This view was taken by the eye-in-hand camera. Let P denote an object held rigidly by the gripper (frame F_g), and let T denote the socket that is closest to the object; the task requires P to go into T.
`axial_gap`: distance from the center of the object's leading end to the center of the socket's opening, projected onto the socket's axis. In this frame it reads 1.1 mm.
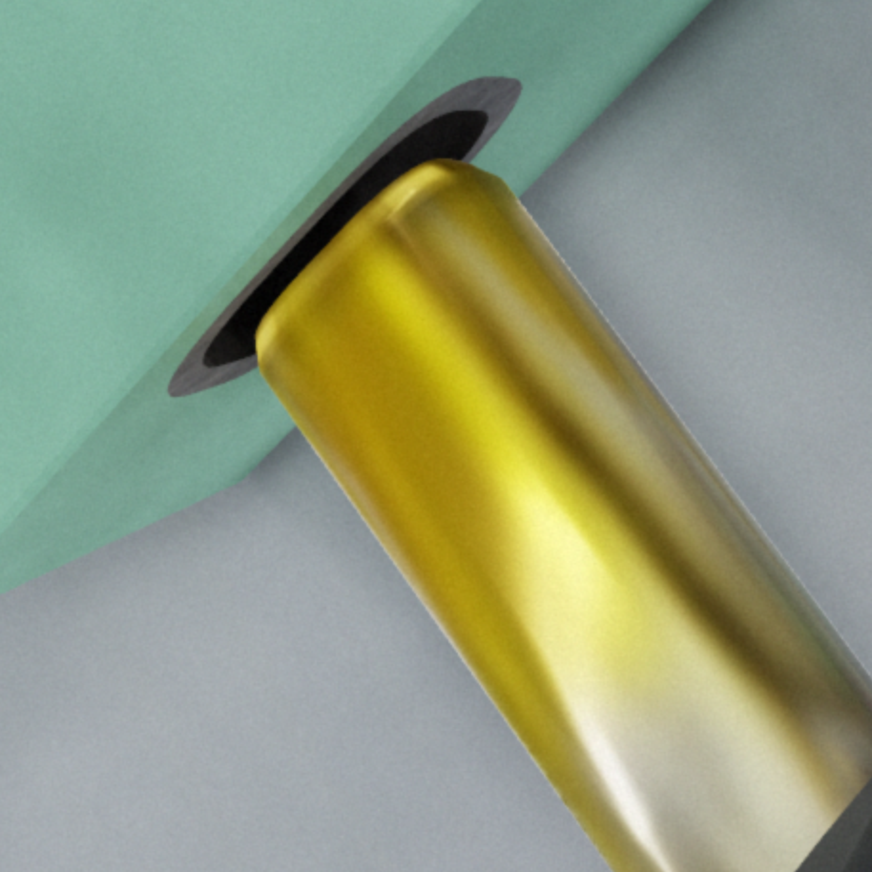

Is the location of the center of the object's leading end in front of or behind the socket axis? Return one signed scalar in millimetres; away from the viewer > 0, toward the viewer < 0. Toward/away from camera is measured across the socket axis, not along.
0
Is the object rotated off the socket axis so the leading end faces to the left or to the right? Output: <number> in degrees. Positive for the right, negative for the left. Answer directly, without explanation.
6
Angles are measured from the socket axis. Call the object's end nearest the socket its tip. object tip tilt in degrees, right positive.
6
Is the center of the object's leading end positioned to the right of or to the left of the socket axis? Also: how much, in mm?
0 mm
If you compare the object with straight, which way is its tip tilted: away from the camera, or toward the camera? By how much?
Away from the camera, 12 degrees
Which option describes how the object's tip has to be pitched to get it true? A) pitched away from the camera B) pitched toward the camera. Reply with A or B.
B
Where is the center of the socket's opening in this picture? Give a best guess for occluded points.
(346, 241)
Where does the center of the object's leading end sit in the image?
(361, 251)
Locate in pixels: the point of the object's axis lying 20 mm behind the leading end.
(534, 489)
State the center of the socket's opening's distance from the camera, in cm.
9.7 cm
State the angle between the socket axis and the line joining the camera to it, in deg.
76°
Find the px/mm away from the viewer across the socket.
4.0
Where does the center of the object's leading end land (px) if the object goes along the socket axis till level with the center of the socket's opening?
(350, 238)
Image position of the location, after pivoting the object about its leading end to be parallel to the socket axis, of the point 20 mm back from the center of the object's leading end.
(565, 476)
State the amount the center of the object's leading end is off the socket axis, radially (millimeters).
0 mm
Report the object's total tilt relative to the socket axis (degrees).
13°
